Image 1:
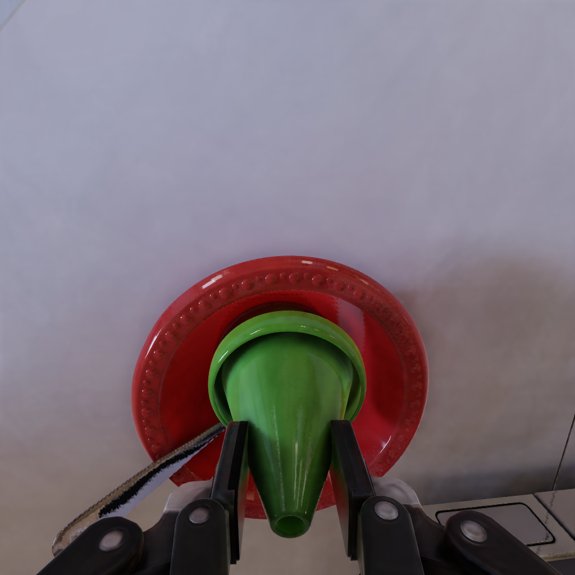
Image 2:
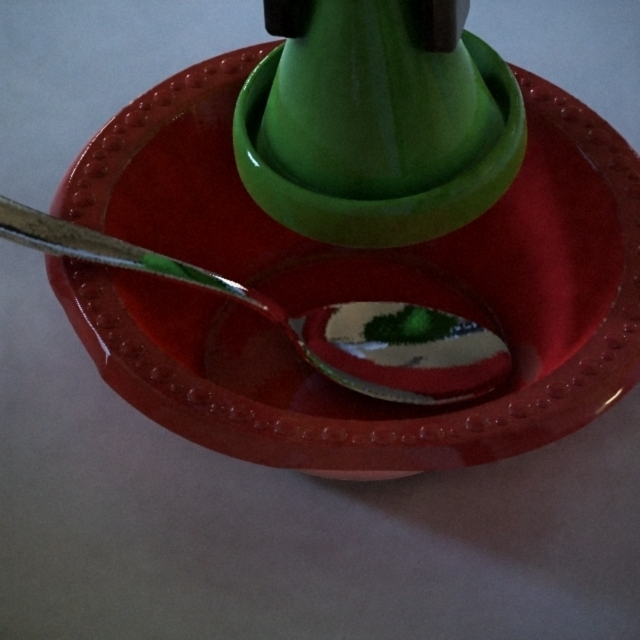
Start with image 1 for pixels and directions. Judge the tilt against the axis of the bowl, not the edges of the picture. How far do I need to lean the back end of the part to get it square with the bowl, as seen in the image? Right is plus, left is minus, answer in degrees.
7°
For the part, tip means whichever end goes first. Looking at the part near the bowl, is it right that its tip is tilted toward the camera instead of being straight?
Yes
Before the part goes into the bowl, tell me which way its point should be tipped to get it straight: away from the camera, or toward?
Away
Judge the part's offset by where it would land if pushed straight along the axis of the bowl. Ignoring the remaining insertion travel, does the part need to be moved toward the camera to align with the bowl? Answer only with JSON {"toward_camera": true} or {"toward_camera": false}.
{"toward_camera": false}
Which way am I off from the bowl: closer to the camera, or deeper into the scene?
Closer to the camera.
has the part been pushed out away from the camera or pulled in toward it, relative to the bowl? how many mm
pulled in toward the camera, 21.9 mm
